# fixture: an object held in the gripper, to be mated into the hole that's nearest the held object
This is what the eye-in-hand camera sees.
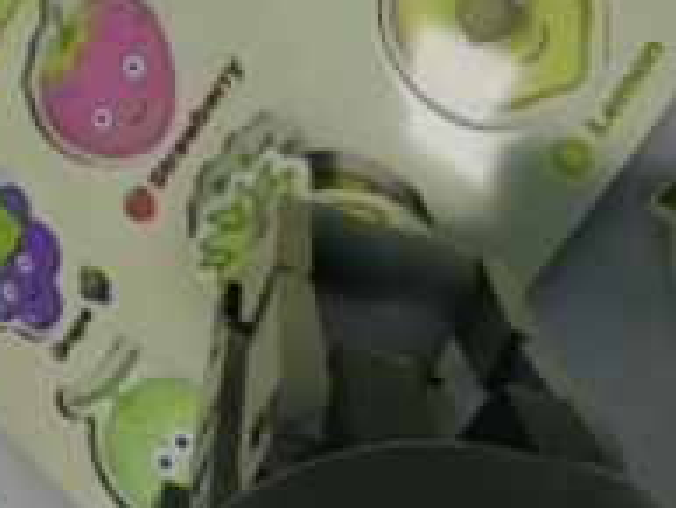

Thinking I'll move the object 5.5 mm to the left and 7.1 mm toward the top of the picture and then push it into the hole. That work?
No. Swing the object's tail end 3 degrees to the left, pivoting on its leading end. Then make that move, and slide it straight in.

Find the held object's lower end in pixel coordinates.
[323, 277]

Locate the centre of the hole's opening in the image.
[309, 240]

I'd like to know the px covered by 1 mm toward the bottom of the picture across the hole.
4.2

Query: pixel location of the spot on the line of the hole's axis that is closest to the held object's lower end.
[300, 245]

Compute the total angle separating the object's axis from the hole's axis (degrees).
3
